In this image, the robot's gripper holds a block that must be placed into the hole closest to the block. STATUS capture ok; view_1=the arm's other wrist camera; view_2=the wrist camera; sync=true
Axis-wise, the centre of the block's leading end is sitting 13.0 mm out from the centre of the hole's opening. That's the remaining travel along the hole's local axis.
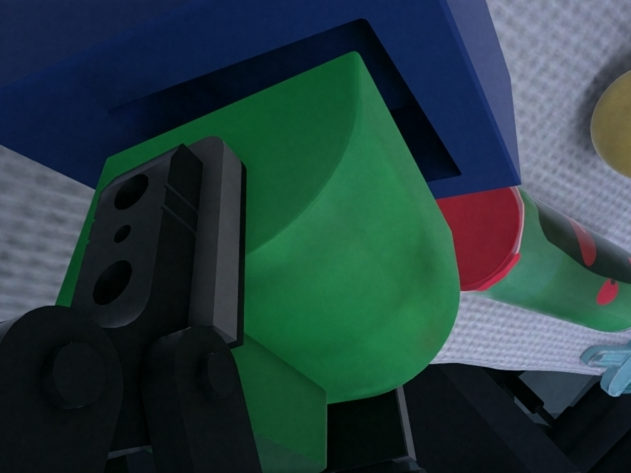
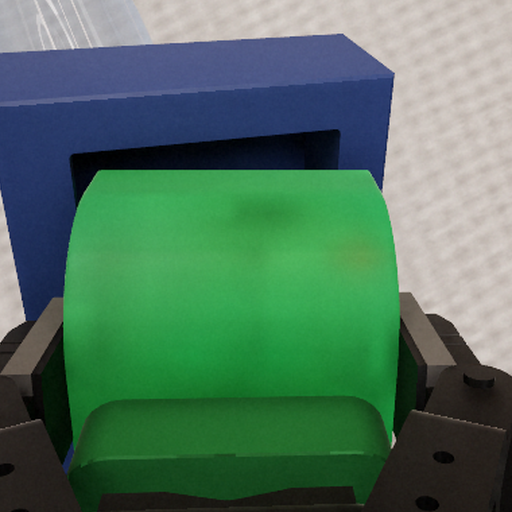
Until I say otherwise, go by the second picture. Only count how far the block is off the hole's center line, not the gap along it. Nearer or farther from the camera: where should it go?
nearer
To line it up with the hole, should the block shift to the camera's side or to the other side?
the camera's side
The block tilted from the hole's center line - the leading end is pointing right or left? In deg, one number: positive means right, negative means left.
+10.2
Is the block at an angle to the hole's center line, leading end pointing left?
no
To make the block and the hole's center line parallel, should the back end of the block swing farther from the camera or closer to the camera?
farther
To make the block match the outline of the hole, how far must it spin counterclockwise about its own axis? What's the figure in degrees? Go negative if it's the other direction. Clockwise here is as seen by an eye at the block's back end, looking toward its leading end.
+1.0
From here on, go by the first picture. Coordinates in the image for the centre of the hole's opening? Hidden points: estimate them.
[299, 145]
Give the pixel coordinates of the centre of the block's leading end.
[292, 199]
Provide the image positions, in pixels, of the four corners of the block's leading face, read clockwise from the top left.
[104, 159], [356, 49], [452, 234], [254, 286]
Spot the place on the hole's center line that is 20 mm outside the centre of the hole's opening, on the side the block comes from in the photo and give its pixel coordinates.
[294, 220]
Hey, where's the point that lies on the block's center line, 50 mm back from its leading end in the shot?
[280, 403]
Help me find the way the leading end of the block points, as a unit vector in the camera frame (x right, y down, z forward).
[0.02, -0.81, 0.59]
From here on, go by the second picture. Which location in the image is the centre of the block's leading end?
[236, 292]
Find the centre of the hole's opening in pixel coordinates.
[214, 256]
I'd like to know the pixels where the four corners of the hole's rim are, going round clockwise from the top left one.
[68, 154], [340, 128], [326, 334], [98, 373]
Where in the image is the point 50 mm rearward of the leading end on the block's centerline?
[233, 423]
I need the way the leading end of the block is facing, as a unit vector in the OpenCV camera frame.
[-0.05, -0.36, 0.93]
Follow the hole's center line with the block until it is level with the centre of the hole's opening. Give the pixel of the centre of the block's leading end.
[224, 263]
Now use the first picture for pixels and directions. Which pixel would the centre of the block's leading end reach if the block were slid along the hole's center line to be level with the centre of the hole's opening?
[295, 152]
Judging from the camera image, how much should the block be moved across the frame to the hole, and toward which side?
0.8 mm toward the right
